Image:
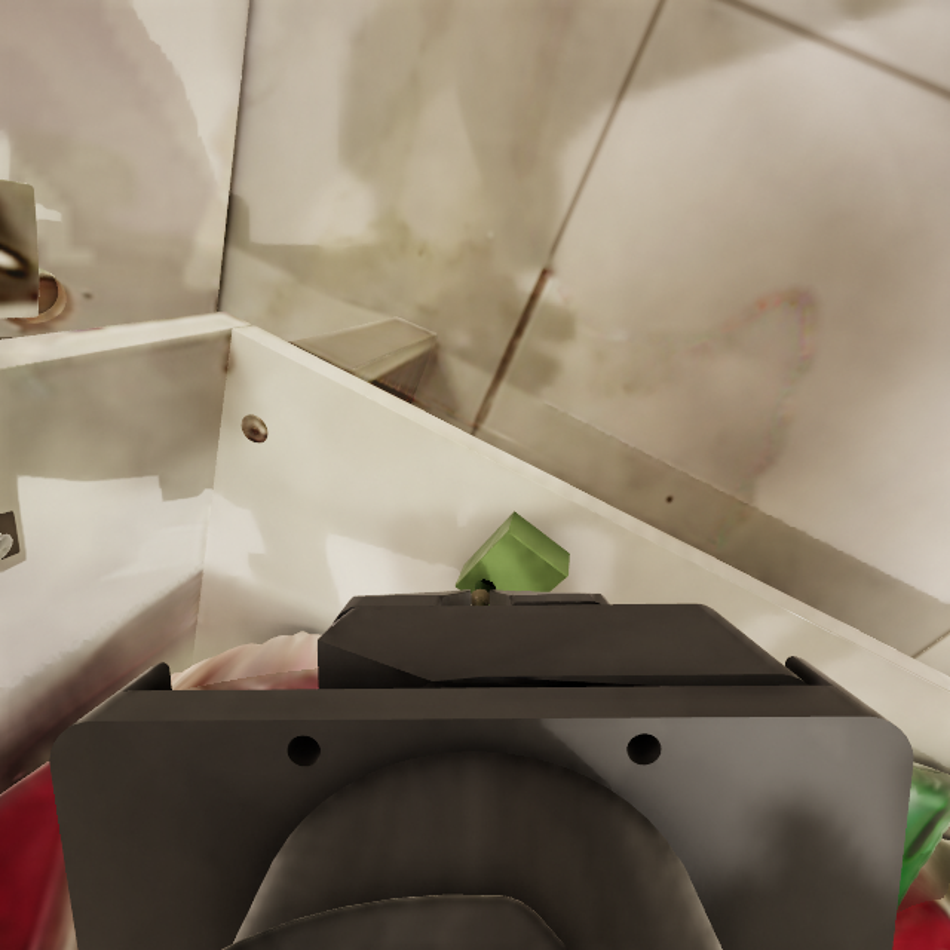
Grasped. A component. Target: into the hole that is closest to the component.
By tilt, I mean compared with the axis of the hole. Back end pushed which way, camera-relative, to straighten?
Away from the camera.

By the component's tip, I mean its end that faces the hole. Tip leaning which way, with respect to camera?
Away from the camera.

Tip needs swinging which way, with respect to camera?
Toward the camera.
